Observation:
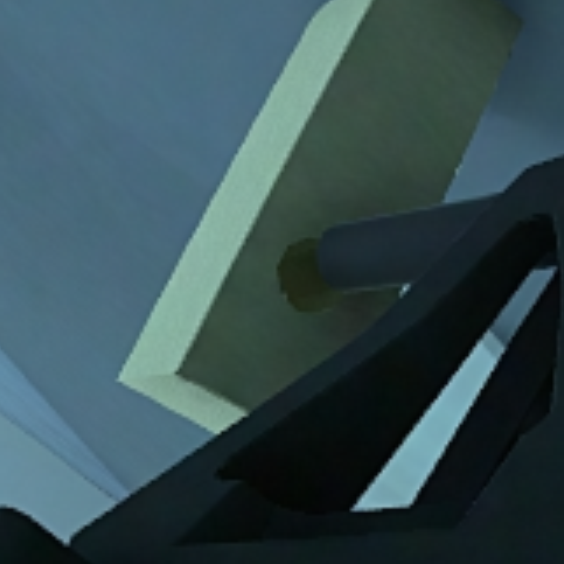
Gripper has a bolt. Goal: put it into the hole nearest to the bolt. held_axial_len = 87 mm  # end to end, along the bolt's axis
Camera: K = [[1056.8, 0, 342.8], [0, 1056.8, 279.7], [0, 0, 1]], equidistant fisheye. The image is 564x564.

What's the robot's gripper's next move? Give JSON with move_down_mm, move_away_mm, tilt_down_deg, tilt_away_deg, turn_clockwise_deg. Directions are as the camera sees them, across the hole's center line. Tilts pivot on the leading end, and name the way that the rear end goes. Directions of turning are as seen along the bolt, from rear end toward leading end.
{"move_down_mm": 1.4, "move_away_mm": -2.2, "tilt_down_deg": -6, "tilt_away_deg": -18, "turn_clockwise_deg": 0}
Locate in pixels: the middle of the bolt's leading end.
(342, 258)
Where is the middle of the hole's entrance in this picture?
(314, 276)
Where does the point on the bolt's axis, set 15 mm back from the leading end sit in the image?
(410, 247)
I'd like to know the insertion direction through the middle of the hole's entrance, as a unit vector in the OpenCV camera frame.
[-0.40, 0.11, 0.91]
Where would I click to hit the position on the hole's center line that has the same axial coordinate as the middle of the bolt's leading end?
(333, 270)
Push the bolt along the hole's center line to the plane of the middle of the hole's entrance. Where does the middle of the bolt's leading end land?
(322, 264)
